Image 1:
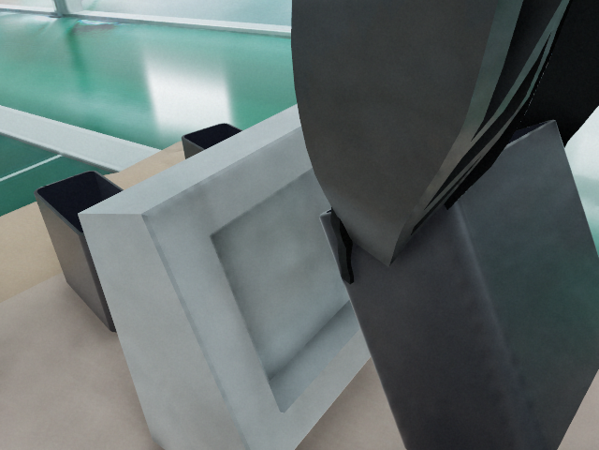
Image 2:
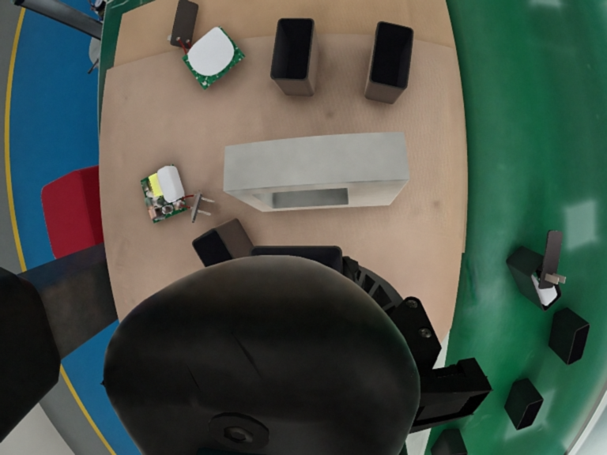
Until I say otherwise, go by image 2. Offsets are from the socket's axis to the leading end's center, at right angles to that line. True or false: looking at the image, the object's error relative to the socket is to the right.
False
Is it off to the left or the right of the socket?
left
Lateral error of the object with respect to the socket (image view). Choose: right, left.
Left
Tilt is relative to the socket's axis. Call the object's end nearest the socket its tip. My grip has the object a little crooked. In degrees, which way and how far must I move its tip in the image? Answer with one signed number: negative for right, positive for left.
1.7°
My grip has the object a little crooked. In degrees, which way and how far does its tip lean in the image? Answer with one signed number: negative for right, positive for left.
-1.7°
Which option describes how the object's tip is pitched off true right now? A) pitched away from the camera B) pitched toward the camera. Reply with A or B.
A
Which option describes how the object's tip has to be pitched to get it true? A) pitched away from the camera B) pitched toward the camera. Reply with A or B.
B
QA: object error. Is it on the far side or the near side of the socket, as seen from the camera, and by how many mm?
Near side, 2.9 mm
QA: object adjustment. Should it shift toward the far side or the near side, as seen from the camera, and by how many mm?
Far side, 2.9 mm
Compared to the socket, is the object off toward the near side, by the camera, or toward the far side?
Toward the near side, 2.9 mm.
